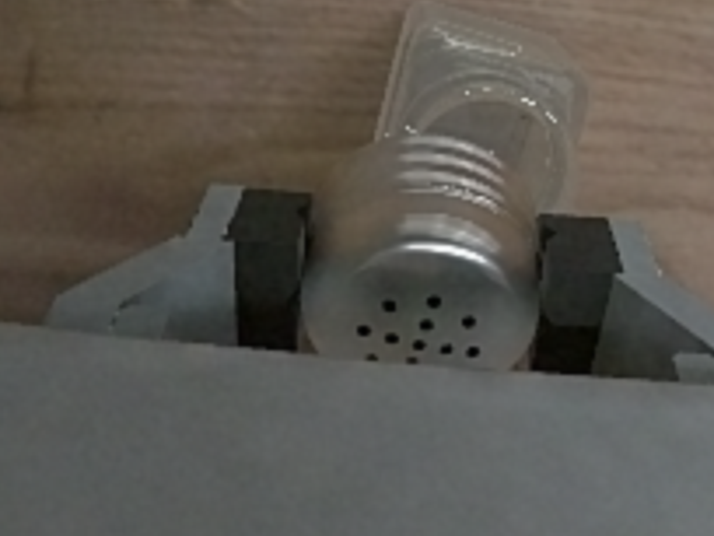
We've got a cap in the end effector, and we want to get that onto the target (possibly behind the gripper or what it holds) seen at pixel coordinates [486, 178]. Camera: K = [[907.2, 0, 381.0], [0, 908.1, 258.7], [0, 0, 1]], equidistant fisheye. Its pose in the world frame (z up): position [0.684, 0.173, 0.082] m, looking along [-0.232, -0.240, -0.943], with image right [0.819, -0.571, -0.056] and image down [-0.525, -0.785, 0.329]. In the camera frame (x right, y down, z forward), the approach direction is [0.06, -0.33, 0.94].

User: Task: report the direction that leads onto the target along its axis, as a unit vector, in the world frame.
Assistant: [0.00, 0.00, -1.00]
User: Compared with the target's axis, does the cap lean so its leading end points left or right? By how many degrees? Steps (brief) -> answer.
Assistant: Leading end at (422, 230)
20 mm back along its center line: (419, 330)
If it were straight, that would be at (420, 279)
The difference has a component of 0.5 px left
At about 8.07 px/mm, that's 0.5 / 8.07 = 0.1 mm
Its rear end leans asin(0.1 / 20) = 0° that way
=> 0°
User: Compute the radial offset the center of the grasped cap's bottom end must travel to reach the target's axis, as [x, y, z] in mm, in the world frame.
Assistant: [10.2, -2.6, 0.0]
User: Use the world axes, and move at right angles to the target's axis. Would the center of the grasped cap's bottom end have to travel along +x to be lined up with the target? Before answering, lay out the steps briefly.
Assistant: Move right ≈ 9.9 mm, along [0.82, -0.57, 0.00]
Move toward the bottom of the picture ≈ -3.7 mm, along [-0.57, -0.82, 0.00]
x: 9.9 × 0.82 + -3.7 × -0.57 = 10.2 mm
=> yes
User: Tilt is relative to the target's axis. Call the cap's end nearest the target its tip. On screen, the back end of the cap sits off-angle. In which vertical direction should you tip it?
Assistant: Up
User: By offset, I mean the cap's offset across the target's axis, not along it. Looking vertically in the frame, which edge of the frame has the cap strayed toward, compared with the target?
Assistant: The bottom edge
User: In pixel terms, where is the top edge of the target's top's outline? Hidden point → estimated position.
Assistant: (489, 83)
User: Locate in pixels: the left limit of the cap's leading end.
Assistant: (309, 228)
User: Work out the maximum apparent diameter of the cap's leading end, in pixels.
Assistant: 228 px
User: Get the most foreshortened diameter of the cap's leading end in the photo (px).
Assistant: 177 px
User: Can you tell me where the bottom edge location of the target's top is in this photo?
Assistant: (483, 268)
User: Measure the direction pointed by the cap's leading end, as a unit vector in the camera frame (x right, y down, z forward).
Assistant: [0.06, -0.66, 0.75]
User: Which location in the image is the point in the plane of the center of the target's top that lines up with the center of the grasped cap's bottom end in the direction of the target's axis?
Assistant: (424, 199)
